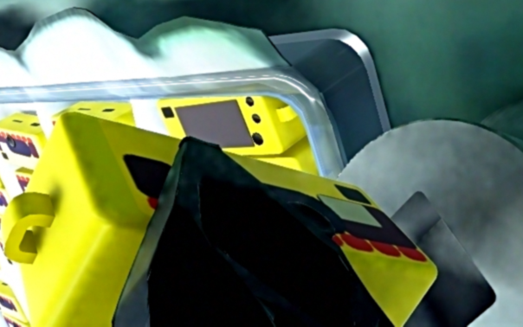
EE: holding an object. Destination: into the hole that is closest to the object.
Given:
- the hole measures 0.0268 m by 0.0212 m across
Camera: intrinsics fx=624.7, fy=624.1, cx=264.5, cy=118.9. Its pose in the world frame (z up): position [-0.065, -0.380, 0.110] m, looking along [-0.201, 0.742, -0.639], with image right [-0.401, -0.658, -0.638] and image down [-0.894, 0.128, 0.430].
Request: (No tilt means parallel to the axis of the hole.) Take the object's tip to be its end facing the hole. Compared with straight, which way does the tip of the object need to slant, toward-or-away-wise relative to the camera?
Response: Away from the camera

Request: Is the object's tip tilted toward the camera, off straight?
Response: Yes.

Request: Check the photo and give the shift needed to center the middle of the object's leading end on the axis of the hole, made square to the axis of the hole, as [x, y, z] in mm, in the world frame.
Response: [0.0, -0.1, 0.0]

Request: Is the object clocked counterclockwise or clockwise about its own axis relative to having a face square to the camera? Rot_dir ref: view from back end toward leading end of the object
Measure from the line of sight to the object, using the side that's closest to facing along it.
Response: clockwise

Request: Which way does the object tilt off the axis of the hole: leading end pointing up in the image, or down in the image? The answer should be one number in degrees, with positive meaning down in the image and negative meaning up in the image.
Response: 2

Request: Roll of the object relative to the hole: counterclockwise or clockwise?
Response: counterclockwise

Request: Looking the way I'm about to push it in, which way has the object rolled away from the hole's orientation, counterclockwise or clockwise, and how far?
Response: Counterclockwise, 12°.

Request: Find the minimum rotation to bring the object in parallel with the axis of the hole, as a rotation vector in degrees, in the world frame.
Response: [2, -2, -1]

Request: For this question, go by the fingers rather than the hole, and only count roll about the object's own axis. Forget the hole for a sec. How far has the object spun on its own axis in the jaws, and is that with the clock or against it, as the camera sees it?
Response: 14 degrees against the clock

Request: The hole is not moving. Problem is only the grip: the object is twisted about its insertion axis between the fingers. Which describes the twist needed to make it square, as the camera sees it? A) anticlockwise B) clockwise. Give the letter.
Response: B
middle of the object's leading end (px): (371, 268)
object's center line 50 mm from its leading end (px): (123, 229)
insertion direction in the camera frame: [0.75, 0.22, 0.63]
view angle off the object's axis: 42°

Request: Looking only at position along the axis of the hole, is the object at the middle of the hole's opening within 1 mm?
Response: no
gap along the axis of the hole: 15 mm
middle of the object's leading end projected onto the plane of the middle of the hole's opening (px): (419, 273)
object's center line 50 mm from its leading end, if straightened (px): (128, 243)
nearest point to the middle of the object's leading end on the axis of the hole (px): (371, 268)
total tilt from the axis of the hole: 3°
